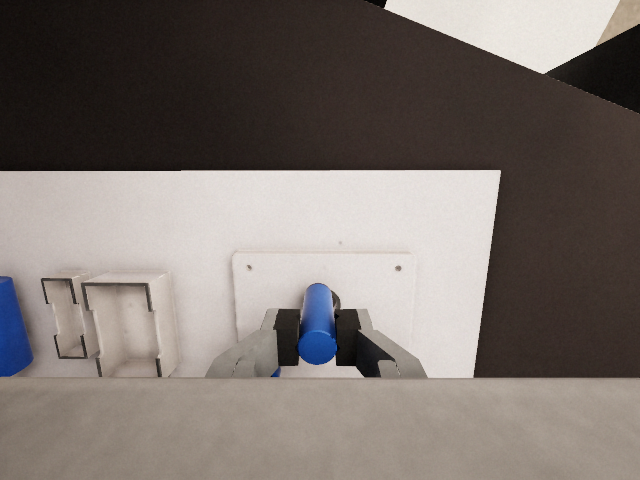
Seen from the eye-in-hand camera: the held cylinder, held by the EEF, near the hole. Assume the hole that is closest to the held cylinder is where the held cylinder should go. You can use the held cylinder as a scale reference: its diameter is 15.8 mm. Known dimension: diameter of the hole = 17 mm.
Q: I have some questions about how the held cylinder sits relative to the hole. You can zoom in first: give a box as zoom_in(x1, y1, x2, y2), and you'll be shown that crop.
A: zoom_in(230, 200, 370, 340)
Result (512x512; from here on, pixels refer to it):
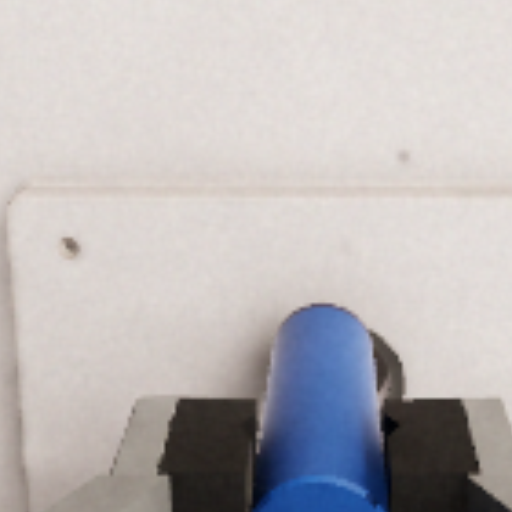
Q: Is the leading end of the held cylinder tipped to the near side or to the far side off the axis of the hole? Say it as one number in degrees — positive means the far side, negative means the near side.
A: -1
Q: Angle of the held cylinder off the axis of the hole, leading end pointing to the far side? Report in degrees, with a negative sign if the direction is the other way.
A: -1
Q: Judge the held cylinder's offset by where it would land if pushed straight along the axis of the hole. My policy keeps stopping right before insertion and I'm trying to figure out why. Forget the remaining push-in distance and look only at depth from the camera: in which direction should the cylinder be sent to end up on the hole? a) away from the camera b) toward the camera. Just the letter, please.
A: a
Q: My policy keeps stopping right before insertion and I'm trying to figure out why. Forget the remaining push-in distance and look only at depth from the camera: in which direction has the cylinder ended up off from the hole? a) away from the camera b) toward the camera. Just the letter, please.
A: b
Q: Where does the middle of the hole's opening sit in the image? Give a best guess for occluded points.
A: [339, 383]
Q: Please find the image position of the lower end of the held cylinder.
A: [322, 348]
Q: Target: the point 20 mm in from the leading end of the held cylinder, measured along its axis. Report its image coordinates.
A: [321, 410]
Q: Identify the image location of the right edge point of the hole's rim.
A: [390, 384]
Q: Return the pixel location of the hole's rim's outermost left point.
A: [289, 381]
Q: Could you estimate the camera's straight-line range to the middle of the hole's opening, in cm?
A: 16.4 cm
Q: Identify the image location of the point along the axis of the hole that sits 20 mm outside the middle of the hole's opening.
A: [339, 443]
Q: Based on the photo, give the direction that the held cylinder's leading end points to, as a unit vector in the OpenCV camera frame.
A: [0.00, -0.22, 0.98]
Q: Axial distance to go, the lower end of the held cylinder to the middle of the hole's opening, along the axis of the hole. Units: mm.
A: 8 mm
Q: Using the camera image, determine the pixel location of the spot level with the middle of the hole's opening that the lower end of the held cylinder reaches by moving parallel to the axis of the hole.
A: [323, 329]
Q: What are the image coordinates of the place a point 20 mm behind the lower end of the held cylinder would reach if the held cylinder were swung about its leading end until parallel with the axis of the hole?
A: [319, 407]
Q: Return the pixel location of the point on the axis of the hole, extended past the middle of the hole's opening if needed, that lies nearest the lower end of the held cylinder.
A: [339, 404]
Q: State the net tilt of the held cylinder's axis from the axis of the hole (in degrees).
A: 1
